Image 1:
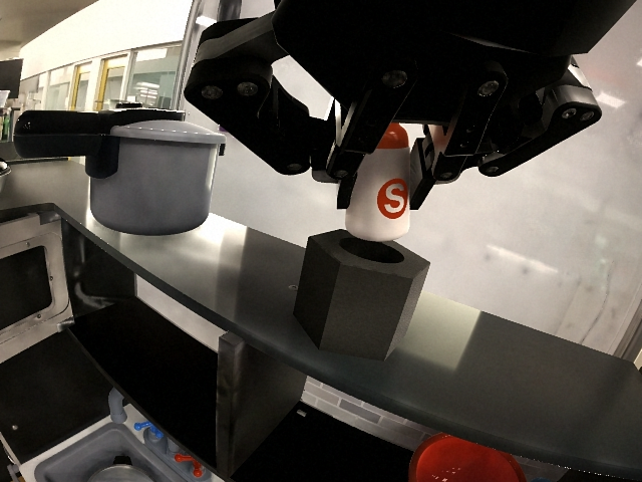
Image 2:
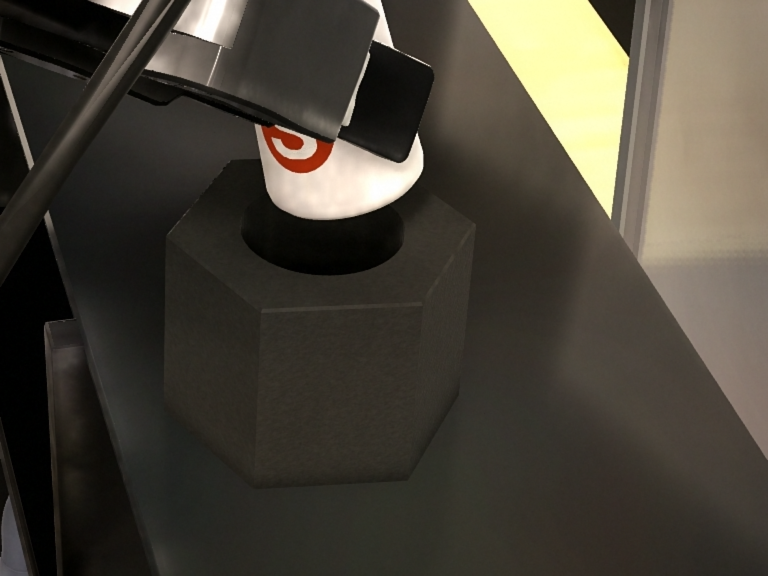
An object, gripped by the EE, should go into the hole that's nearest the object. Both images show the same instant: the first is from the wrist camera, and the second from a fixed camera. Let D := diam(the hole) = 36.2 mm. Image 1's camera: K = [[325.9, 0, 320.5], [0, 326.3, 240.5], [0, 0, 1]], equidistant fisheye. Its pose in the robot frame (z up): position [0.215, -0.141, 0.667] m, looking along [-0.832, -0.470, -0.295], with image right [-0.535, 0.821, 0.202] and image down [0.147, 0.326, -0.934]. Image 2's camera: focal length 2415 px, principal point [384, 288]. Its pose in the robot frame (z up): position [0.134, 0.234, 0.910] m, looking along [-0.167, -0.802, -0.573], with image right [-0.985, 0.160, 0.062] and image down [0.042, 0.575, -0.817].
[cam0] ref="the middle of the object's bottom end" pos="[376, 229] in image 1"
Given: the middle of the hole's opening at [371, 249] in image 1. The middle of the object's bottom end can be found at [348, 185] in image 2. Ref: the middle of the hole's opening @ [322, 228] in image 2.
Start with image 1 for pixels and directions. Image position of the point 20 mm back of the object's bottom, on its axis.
[378, 194]

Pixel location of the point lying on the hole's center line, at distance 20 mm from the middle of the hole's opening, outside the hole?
[381, 213]

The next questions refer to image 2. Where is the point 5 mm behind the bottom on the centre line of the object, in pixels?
[343, 165]

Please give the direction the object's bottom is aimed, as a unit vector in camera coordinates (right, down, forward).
[0.19, 0.84, 0.50]

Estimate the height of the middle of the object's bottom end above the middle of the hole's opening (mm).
10 mm

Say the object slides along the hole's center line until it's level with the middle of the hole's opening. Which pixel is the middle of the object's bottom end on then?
[345, 222]

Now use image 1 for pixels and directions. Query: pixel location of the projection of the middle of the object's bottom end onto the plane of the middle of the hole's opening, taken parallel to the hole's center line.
[372, 246]

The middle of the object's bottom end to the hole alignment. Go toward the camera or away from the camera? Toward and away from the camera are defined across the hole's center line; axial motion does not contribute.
toward

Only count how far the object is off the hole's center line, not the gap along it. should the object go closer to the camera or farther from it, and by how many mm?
closer to the camera, 6 mm

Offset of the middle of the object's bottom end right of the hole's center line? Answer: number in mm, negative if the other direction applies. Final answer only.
0

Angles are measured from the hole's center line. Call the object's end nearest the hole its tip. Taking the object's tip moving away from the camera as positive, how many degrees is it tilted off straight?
11°

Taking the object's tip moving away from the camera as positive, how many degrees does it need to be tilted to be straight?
-11°

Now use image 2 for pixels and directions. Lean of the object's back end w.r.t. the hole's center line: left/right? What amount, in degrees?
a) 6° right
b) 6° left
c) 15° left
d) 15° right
c

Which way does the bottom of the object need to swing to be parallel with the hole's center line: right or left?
left
